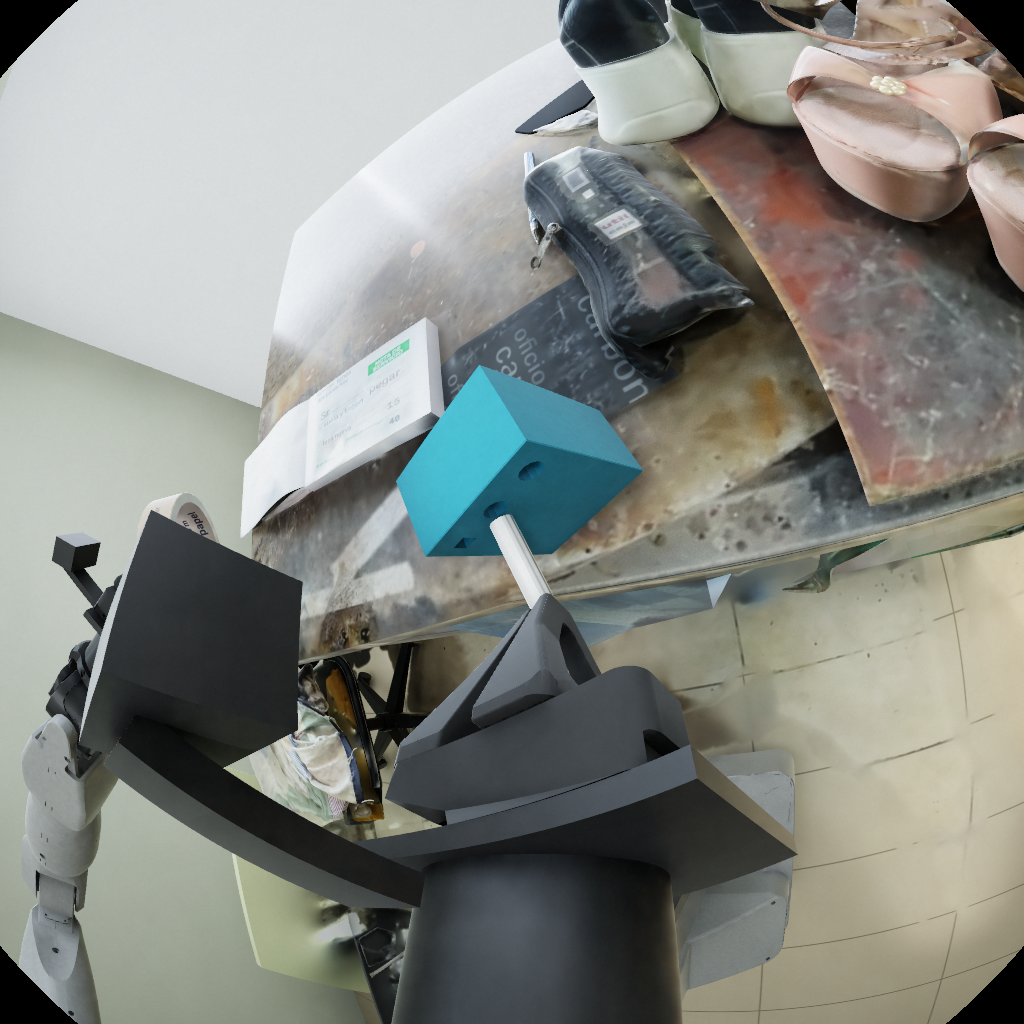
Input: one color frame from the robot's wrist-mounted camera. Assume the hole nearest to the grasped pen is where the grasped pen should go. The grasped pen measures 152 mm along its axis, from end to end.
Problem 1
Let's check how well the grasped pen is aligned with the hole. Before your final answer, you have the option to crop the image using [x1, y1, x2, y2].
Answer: [440, 490, 550, 600]
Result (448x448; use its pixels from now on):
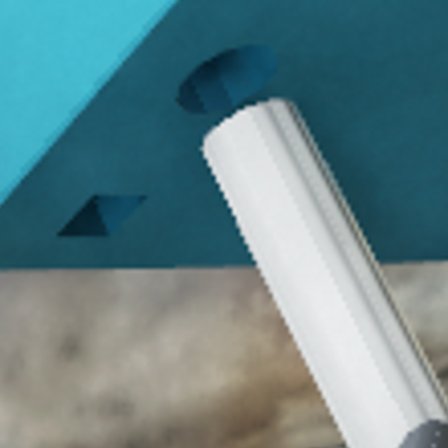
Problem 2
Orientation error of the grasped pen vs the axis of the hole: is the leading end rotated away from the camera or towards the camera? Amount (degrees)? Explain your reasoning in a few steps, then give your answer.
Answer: Leading end at (249, 128)
30 mm back along its center line: (385, 397)
If it were straight, that would be at (383, 389)
The difference has a component of 8.8 px away from the camera
At about 3.3 px/mm, that's 8.8 / 3.3 = 2.7 mm
Its rear end leans asin(2.7 / 30) = 5° that way, so its leading end points towards the camera
Answer: Towards, 5 degrees
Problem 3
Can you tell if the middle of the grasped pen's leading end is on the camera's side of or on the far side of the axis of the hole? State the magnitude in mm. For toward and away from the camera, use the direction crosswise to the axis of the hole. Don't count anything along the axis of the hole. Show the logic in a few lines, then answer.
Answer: Leading end at (249, 128), hole at (228, 79)
Gap along the axis ≈ 4.9 mm
Pushed straight in, it lands at (229, 88)
Its miss has a component of 8.9 px away from the camera
Scale that way ≈ 4.81 px/mm
Offset = 8.9 / 4.81 = 1.9 mm
Answer: Far side, 1.9 mm
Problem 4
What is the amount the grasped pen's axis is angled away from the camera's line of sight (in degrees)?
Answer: 68 degrees
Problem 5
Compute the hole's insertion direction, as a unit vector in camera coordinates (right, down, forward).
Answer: [-0.42, -0.79, 0.46]
